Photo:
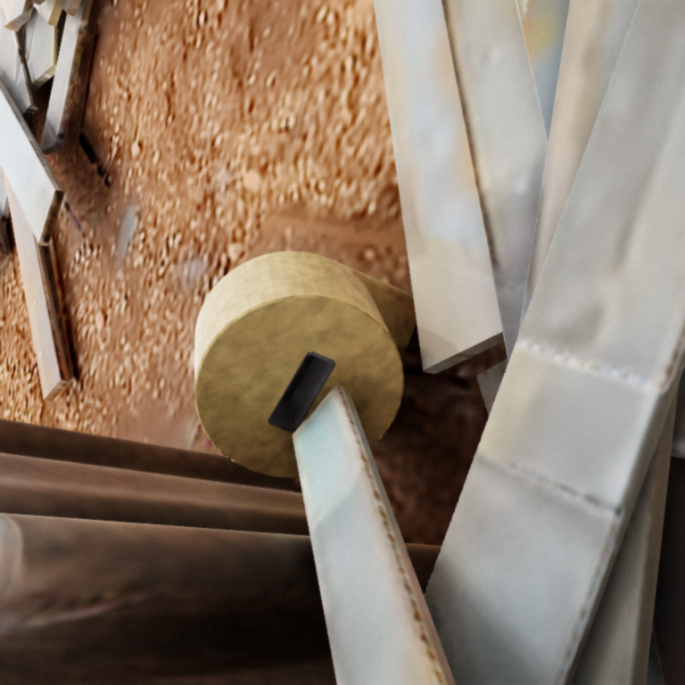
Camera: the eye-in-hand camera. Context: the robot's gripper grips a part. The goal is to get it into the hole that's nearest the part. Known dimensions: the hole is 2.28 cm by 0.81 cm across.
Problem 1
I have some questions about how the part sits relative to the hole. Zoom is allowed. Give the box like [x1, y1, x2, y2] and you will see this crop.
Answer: [170, 230, 520, 580]
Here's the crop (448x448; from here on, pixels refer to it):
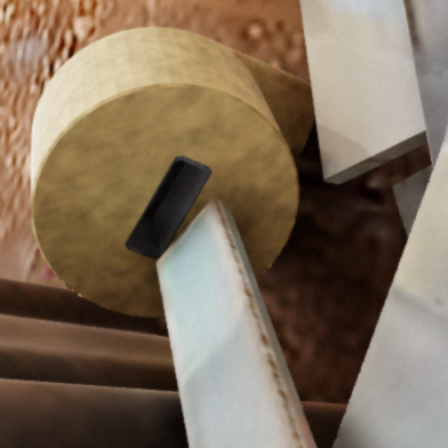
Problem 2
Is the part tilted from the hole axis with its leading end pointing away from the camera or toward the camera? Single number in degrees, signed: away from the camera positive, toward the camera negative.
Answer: 5
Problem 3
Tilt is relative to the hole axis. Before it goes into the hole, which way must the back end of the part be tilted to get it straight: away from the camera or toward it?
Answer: The back end must be tilted 5° away from the camera.
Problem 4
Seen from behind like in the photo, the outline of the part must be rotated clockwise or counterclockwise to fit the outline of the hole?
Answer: counterclockwise
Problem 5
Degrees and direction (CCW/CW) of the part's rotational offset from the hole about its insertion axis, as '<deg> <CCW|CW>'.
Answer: 12 CW
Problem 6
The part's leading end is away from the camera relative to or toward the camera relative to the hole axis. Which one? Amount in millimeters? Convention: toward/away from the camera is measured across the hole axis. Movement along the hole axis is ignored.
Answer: away, 5.6 mm
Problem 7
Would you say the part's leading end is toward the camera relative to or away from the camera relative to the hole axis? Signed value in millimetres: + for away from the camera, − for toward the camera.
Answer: 5.6
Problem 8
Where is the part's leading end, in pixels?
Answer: [192, 237]
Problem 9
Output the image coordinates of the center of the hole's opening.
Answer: [168, 208]
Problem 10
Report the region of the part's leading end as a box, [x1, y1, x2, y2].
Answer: [153, 196, 232, 277]
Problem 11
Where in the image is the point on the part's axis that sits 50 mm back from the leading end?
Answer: [229, 376]
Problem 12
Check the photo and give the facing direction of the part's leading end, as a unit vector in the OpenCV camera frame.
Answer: [-0.15, -0.37, 0.92]
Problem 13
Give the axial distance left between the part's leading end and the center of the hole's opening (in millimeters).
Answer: 4.3 mm
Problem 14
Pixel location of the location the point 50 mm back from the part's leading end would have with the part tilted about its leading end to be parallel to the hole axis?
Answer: [234, 397]
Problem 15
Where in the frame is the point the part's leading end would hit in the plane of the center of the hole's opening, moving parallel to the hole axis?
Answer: [190, 226]
